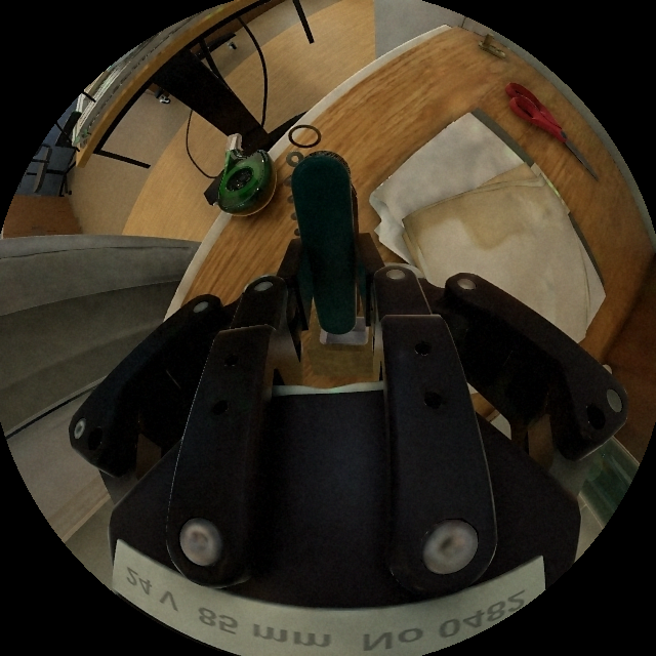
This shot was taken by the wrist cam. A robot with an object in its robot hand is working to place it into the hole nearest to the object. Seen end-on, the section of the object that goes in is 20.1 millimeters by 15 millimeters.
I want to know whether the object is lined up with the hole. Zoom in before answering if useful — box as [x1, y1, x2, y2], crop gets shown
[220, 190, 420, 390]
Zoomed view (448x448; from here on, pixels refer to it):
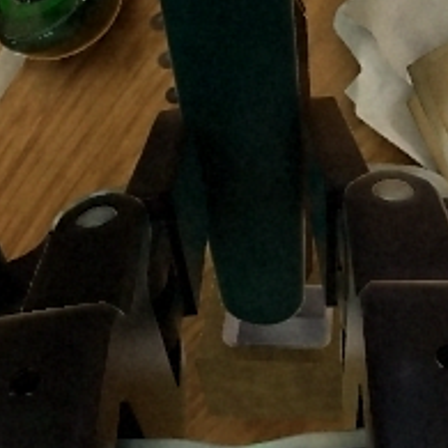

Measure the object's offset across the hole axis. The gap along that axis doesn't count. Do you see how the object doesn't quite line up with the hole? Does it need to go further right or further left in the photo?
It needs to go further right.

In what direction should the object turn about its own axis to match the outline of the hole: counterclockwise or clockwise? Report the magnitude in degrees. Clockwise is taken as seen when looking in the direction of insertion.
2.2° clockwise

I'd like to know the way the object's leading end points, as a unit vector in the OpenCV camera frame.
[0.11, 0.62, 0.77]

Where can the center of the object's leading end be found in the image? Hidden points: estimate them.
[266, 305]

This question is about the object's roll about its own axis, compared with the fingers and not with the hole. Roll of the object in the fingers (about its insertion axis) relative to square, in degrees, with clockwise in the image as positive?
5.6°

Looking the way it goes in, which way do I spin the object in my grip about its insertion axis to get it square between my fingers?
Counterclockwise

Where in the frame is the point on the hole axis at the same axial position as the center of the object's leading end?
[277, 303]

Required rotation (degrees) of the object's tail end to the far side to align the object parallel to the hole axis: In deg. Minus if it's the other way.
4.3

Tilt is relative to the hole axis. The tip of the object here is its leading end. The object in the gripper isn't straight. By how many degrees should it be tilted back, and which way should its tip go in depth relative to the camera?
4.3°, tip toward the camera

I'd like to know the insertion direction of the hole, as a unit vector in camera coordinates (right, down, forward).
[0.11, 0.68, 0.72]

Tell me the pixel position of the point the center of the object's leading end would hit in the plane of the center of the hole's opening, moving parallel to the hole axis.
[267, 316]

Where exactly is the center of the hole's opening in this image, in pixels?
[278, 314]

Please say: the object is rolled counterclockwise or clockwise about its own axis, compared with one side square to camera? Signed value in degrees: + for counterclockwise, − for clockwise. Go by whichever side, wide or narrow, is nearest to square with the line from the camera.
-8.9

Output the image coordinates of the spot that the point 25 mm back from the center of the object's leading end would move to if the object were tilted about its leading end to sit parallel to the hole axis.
[257, 227]

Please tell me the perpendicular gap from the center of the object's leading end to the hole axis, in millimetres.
3
